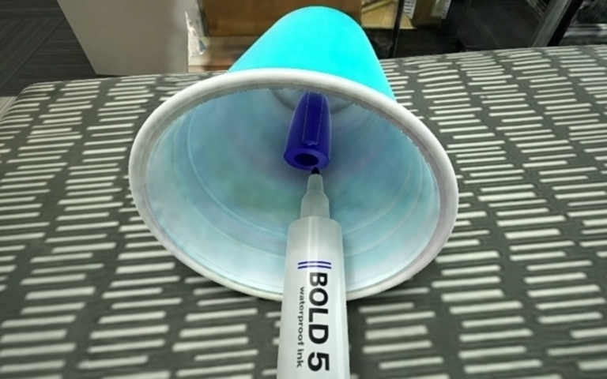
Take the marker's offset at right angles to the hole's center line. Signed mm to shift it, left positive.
4.7 mm

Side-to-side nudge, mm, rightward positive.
-4.7 mm

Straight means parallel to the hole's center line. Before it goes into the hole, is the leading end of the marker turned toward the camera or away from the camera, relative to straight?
away

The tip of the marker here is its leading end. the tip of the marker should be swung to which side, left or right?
right

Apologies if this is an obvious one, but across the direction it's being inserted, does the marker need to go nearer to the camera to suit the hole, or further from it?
further

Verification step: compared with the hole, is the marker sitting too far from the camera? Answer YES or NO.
NO

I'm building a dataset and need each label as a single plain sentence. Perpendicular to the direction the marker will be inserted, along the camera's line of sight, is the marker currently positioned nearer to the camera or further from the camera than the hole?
It is positioned nearer to the camera.
